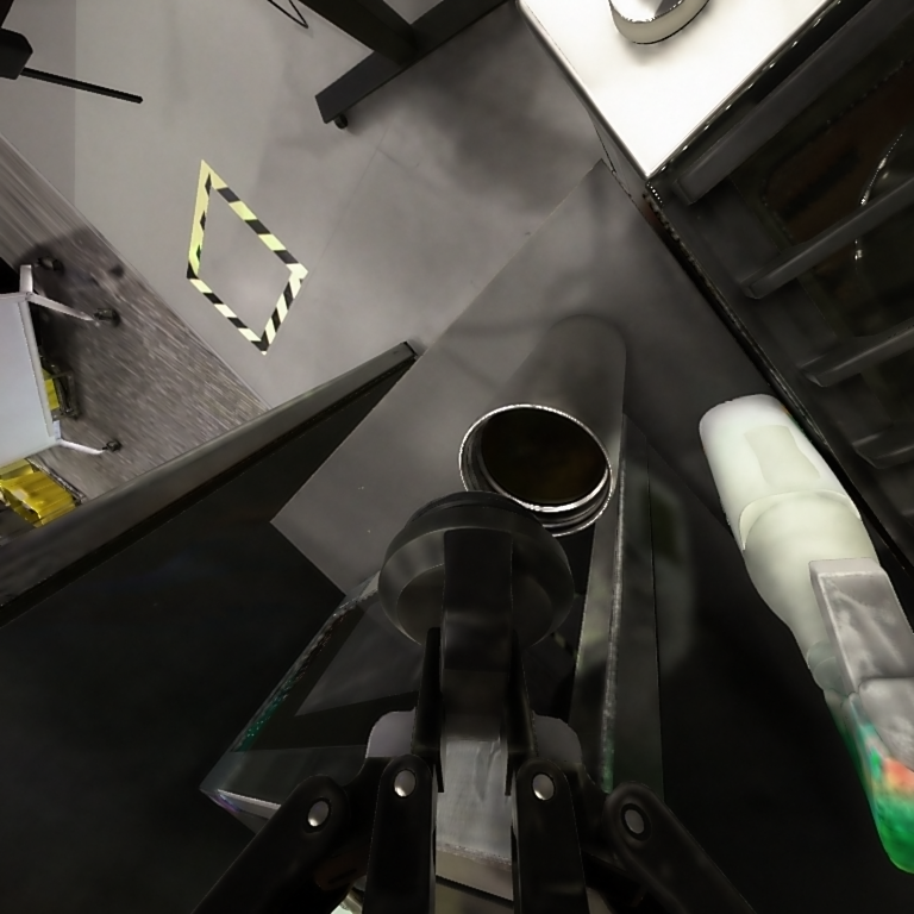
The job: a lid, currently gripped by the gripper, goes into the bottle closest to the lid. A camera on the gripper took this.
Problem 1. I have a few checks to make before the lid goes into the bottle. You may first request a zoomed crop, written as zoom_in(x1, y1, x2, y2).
zoom_in(330, 330, 830, 830)
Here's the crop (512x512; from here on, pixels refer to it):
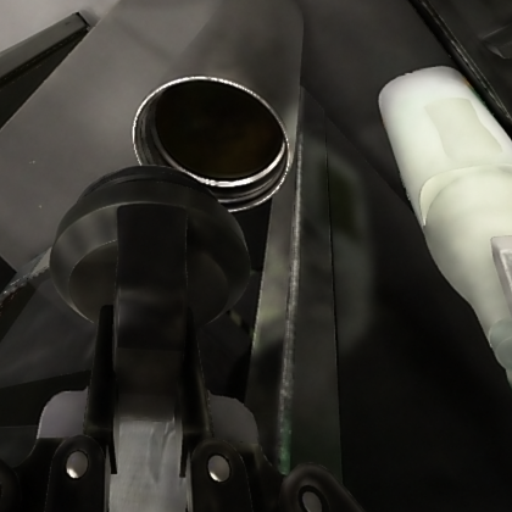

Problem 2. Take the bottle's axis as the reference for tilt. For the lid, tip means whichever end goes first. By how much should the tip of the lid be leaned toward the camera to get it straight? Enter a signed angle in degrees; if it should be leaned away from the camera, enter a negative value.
6°

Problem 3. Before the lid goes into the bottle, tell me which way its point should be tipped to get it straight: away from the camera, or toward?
Toward

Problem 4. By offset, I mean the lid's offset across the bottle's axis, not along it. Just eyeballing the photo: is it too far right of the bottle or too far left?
It's too far left.

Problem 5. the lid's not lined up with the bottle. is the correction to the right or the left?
to the right

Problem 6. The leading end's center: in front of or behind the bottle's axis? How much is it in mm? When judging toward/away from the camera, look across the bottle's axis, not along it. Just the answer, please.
Behind, 24.5 mm

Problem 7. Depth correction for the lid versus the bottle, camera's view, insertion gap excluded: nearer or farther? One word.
nearer

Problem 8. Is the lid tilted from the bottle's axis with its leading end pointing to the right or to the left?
Left

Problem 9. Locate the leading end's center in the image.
x=148, y=219

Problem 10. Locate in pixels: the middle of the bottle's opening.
x=205, y=150

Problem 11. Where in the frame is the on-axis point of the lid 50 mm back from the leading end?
x=147, y=329

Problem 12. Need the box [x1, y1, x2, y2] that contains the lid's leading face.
[79, 162, 219, 266]

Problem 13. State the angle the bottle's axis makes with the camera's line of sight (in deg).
35°

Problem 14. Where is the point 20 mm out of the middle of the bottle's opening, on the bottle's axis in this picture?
x=194, y=176

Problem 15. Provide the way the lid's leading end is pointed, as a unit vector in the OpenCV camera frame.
[0.05, -0.52, 0.85]

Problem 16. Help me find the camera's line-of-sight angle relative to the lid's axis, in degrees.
45°

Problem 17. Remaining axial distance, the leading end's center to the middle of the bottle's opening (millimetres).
31.0 mm

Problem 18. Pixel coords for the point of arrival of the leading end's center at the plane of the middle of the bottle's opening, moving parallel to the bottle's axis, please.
x=169, y=177

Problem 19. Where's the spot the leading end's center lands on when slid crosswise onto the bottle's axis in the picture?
x=187, y=192

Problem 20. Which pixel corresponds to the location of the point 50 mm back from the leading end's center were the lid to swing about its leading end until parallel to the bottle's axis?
x=97, y=319
